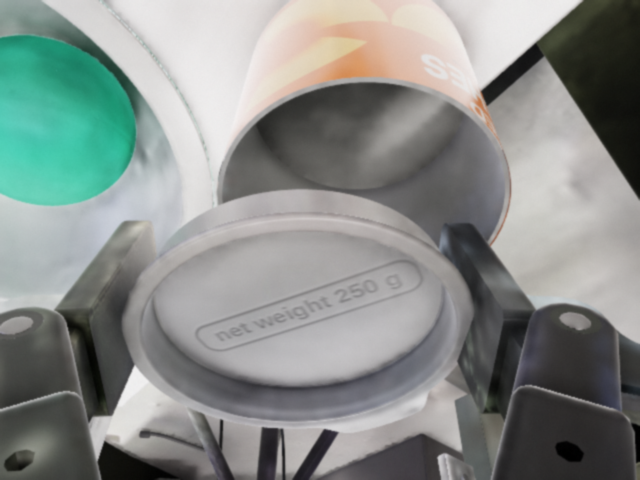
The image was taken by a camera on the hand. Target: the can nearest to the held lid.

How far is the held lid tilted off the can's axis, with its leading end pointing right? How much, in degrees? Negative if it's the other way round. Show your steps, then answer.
Leading end at (300, 306)
10 mm back along its center line: (301, 347)
If it were straight, that would be at (297, 347)
The difference has a component of 4.3 px right
At about 5.26 px/mm, that's 4.3 / 5.26 = 0.8 mm
Its tail end leans asin(0.8 / 10) = 5° that way, so its leading end points left
Final answer: -5
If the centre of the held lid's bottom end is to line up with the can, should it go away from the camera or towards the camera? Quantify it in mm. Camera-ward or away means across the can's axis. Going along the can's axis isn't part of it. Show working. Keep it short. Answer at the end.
Leading end at (300, 306), can at (361, 210)
Gap along the axis ≈ 21.9 mm
Pushed straight in, it lands at (306, 233)
Its miss has a component of 23.9 px away from the camera
Scale that way ≈ 3.27 px/mm
Offset = 23.9 / 3.27 = 7.3 mm
Final answer: Towards, 7.3 mm
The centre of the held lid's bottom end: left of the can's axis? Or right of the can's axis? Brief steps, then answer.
Leading end at (300, 306), can at (361, 210)
Gap along the axis ≈ 21.9 mm
Pushed straight in, it lands at (306, 233)
Its miss has a component of 54.5 px left
Scale that way ≈ 4.38 px/mm
Offset = 54.5 / 4.38 = 12.4 mm
Final answer: Left
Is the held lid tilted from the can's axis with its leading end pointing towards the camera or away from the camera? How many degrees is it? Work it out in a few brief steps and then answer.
Leading end at (300, 306)
10 mm back along its center line: (301, 347)
If it were straight, that would be at (297, 347)
The difference has a component of 0.0 px towards the camera
At about 3.08 px/mm, that's 0.0 / 3.08 = 0.0 mm
Its tail end leans asin(0.0 / 10) = 0° that way
Final answer: 0°
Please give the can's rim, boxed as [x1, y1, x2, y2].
[222, 82, 504, 300]
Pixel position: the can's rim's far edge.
(354, 300)
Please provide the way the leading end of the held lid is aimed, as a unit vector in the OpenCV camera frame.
[-0.04, -0.69, 0.72]
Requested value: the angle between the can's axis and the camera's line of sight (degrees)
40°
